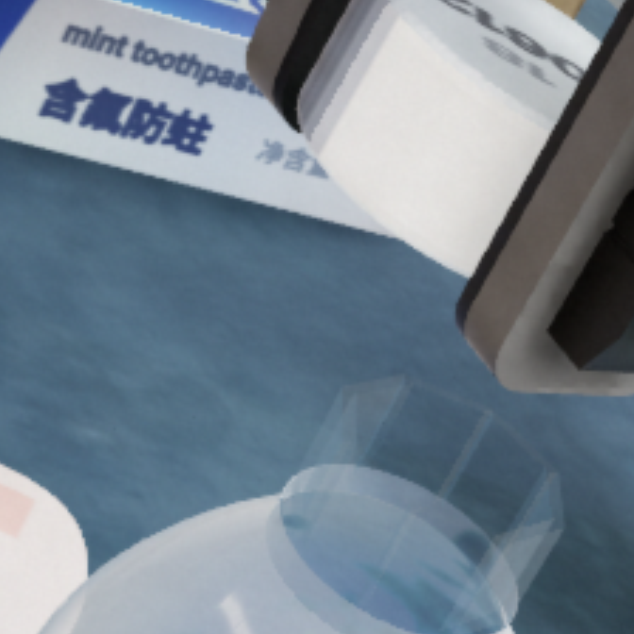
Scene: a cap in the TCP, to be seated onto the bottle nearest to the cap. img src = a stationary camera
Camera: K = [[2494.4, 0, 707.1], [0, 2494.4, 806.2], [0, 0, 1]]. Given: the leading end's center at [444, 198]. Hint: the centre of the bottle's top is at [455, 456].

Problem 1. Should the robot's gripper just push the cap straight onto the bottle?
Not yet. Tilt the cap's top 3 deg left and 4 deg closer to the camera, pivoting on its leading end. Move the cap 12.2 mm right and 6.3 mm farther from the camera. Then push it straight on.
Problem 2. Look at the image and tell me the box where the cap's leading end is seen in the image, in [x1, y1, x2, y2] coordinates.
[290, 91, 590, 309]
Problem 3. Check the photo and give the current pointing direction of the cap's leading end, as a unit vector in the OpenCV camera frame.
[-0.54, 0.69, 0.47]
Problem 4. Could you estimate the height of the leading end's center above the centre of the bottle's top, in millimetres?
25.7 mm
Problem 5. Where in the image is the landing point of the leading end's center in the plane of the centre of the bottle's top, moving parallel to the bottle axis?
[326, 420]
